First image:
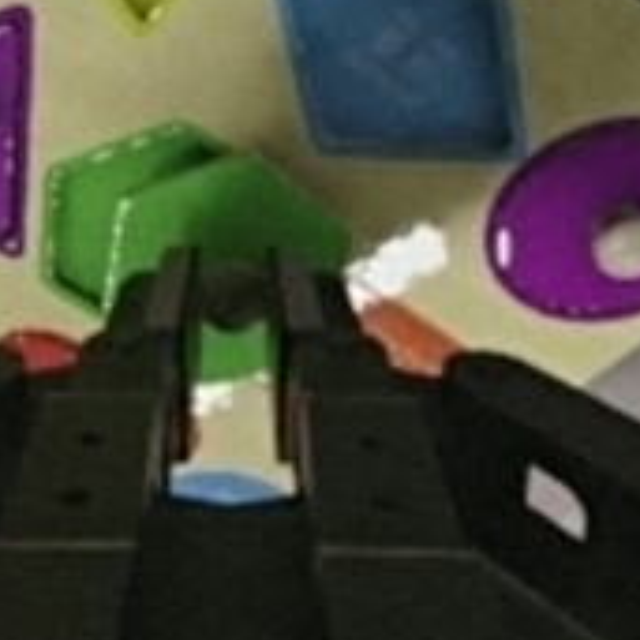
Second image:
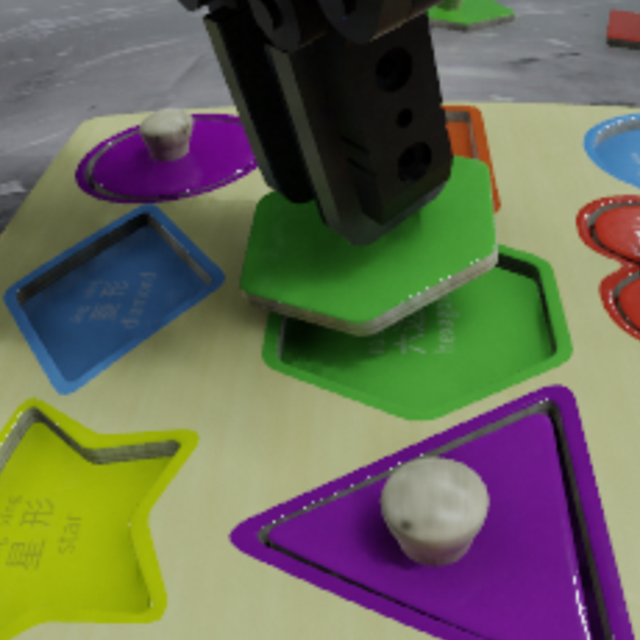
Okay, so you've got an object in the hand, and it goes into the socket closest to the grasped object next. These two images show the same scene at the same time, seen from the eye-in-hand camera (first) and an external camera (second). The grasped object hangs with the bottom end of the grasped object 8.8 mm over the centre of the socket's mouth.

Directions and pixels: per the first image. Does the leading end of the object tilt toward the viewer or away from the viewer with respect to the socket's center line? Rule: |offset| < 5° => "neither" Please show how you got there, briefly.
If it were straight, the object would be seen about 37° from end-on
It's seen about 24° from end-on
Its back end leans 37 - 24 = 13° toward the viewer, so its leading end points away from the viewer
So: away

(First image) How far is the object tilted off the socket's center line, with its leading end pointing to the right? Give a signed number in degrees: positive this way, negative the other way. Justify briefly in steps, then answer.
Leading end at [226, 270]
10 mm back along its center line: [225, 293]
If it were straight, that would be at [225, 303]
The difference has a component of 0.9 px to the left
At about 5.4 px/mm, that's 0.9 / 5.4 = 0.2 mm
Its back end leans asin(0.2 / 10) = 1° that way, so its leading end points to the right
So: +1

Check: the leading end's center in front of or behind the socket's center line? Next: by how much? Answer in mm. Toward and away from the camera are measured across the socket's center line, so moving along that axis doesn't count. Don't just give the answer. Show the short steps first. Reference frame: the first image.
The first image: leading end at [226, 270], socket at [166, 243]
The second image: leading end at [371, 235], socket at [415, 306]
Let g be the gap along the axis, d the offset away from the first image's camera, and s the offset to the right in the first image
s ≈ 12.3 mm
In the first image it looks 3.7 mm out along the axis: 0.59 g + 0.81 d - 0.05 s = 3.7
In the second image it looks -7.9 mm across the axis (right is positive): 0.82 d - 0.57 s = -7.9
Solving: g = 8.8 mm, d = -1.1 mm
So: in front, 1.1 mm

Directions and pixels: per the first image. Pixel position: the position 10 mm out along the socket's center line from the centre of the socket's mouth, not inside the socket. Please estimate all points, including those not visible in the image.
[163, 273]

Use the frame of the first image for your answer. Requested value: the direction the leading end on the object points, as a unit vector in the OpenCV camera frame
[0.04, -0.29, 0.96]

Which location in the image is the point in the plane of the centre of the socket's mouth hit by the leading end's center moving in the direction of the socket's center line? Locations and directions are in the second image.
[373, 276]

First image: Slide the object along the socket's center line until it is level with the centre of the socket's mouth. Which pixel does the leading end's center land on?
[227, 244]

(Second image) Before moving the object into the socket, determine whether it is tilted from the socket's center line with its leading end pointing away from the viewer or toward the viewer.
away

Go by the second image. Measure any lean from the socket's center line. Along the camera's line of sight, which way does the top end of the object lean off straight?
Toward the camera

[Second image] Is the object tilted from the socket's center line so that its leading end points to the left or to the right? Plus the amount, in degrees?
right, 11°

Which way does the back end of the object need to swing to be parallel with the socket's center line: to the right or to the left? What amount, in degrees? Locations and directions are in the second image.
right, 11°
